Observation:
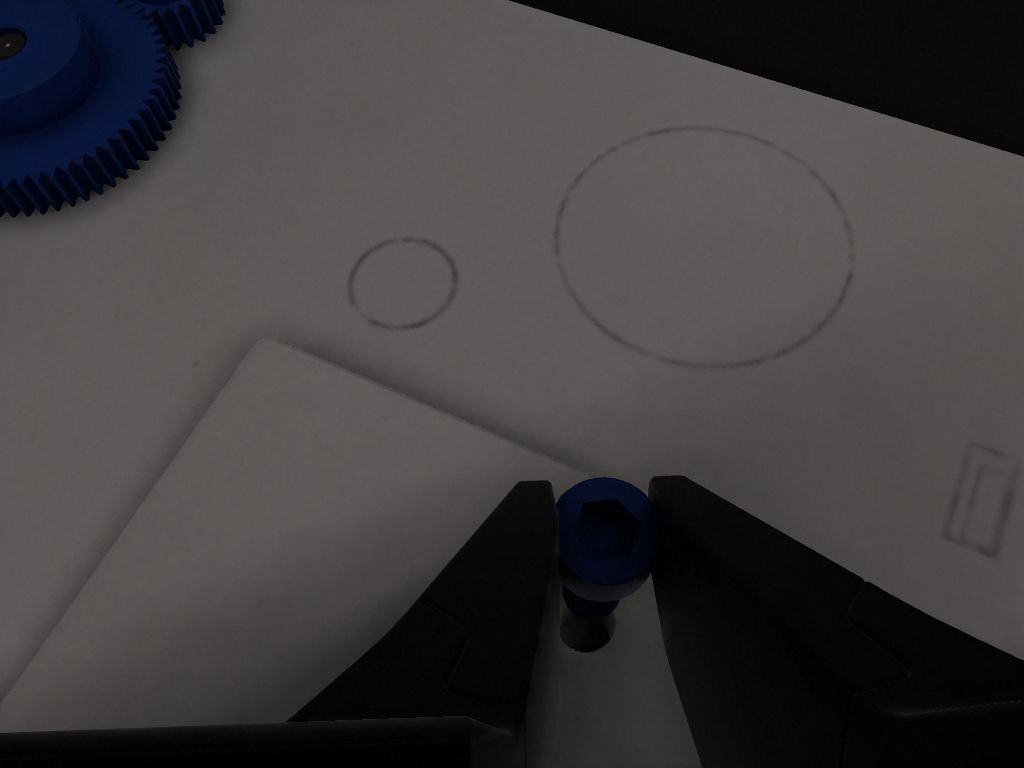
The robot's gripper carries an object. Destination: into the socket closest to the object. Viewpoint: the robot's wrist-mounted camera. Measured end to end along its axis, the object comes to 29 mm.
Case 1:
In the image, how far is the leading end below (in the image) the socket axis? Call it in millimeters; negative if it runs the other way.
-1
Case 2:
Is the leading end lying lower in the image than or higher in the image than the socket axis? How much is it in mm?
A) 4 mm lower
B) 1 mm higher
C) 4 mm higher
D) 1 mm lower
B
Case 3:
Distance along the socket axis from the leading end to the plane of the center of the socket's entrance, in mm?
Hard to tell from nearly end-on: roughly 9 to 24 mm. A look from the side would help.
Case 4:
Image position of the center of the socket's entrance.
[585, 621]
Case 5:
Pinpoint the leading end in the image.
[591, 591]
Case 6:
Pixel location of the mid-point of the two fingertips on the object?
[589, 519]
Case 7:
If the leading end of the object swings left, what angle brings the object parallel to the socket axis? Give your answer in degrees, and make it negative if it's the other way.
-2
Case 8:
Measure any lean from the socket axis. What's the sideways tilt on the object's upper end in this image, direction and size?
Right, 2°
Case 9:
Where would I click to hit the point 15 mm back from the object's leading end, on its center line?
[598, 561]
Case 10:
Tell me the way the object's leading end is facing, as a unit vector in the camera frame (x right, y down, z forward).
[0.02, 0.46, 0.89]
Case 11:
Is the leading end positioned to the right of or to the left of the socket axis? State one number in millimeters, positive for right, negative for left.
+1
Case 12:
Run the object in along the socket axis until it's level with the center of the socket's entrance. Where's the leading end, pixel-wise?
[588, 612]
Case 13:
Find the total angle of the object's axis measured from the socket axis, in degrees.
2
